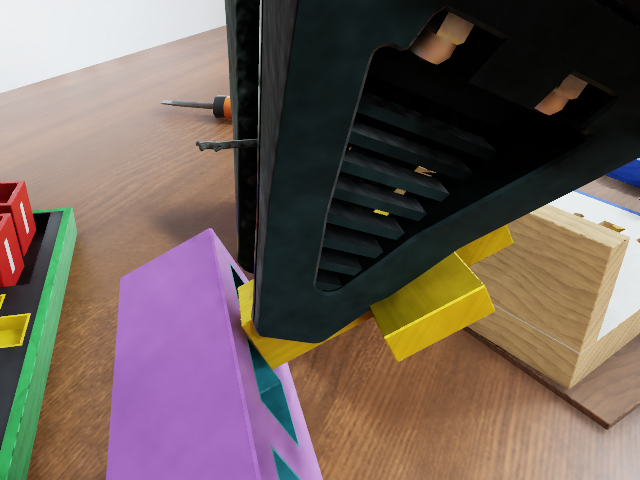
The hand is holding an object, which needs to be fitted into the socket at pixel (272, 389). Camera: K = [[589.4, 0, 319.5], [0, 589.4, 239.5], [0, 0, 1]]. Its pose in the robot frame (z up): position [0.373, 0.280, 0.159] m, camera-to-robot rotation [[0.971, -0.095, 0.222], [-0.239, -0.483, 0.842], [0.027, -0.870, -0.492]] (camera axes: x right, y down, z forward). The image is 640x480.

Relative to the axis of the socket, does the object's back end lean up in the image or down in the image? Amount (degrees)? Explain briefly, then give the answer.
Leading end at (253, 327)
10 mm back along its center line: (294, 306)
If it were straight, that would be at (294, 305)
The difference has a component of 1.0 px down in the image
At about 4.69 px/mm, that's 1.0 / 4.69 = 0.2 mm
Its back end leans asin(0.2 / 10) = 1° that way, so its leading end points up in the image
=> Down, 1 deg
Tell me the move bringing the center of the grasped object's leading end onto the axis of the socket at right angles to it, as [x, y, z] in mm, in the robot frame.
[5.3, -7.3, -10.1]
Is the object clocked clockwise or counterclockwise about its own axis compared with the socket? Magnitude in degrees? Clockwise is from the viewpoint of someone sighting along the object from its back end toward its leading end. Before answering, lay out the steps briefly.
Across its leading end, its midline runs from (238, 305) to (268, 349)
Matched to the socket, that would run from (238, 307) to (267, 346)
So it's rolled about 7° clockwise
=> Clockwise, 7 deg
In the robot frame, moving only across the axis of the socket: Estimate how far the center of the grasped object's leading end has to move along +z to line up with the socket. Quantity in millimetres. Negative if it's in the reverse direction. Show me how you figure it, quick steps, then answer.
Move down in the image ≈ 13.4 mm, along [0.36, -0.64, -0.68]
Move farther from the camera ≈ 1.7 mm, along [0.29, 0.77, -0.57]
z: 13.4 × -0.68 + 1.7 × -0.57 = -10.1 mm
=> -10.1
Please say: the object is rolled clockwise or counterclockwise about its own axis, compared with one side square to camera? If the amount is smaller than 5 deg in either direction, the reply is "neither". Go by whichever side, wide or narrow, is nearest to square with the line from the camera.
Counterclockwise
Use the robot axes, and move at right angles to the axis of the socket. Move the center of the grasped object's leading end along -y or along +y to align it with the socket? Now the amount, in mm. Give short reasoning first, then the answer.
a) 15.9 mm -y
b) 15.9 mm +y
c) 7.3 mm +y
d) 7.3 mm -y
Move down in the image ≈ 13.4 mm, along [0.36, -0.64, -0.68]
Move farther from the camera ≈ 1.7 mm, along [0.29, 0.77, -0.57]
y: 13.4 × -0.64 + 1.7 × 0.77 = -7.3 mm
=> d
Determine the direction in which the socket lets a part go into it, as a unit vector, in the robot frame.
[-0.89, -0.01, -0.46]
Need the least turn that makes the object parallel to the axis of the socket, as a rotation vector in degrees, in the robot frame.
[-1, 0, 1]
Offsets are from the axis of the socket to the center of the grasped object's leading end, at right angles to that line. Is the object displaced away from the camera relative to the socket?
No
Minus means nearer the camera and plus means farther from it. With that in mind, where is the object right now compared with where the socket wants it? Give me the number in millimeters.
-1.7 mm
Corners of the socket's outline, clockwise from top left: (247, 337), (280, 381), (298, 445), (261, 399)
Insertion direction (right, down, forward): [-0.87, 0.49, 0.02]
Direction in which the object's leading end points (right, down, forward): [-0.88, 0.47, 0.04]
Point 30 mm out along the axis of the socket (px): (394, 321)
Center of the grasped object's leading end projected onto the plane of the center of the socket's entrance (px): (241, 334)
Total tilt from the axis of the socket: 2 deg
